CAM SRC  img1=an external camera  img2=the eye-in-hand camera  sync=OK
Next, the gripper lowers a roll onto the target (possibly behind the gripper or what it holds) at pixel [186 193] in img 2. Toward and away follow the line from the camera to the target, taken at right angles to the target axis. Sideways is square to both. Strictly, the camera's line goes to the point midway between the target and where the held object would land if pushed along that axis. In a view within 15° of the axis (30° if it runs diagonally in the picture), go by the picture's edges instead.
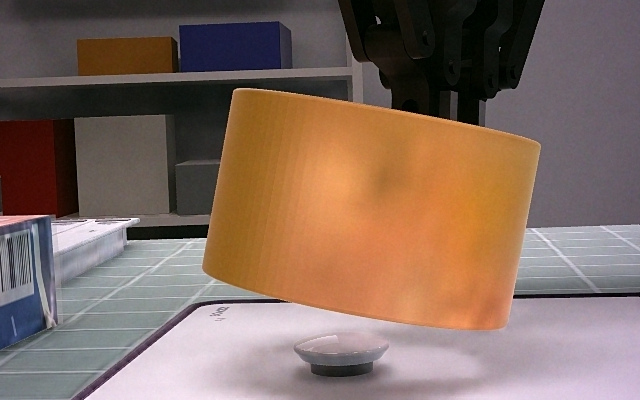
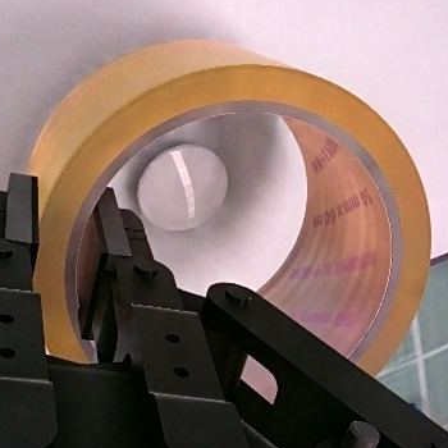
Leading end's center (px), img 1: (353, 296)
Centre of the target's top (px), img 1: (340, 334)
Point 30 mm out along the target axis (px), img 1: (337, 237)
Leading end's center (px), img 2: (184, 203)
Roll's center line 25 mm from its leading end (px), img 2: (204, 230)
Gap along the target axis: 11 mm
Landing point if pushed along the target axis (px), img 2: (172, 186)
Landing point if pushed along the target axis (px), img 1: (354, 332)

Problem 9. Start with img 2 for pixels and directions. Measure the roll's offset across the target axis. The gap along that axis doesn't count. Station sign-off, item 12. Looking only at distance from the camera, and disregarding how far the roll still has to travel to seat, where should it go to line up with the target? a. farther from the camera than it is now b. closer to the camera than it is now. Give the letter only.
a

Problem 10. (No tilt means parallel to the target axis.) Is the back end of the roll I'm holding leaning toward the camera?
Yes.

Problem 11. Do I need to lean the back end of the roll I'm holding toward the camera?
No.

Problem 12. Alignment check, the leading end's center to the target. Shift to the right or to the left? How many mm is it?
2 mm right

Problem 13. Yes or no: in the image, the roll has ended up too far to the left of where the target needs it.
Yes

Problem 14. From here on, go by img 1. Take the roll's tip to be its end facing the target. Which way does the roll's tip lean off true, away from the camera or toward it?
Toward

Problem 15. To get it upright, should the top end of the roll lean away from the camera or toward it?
toward
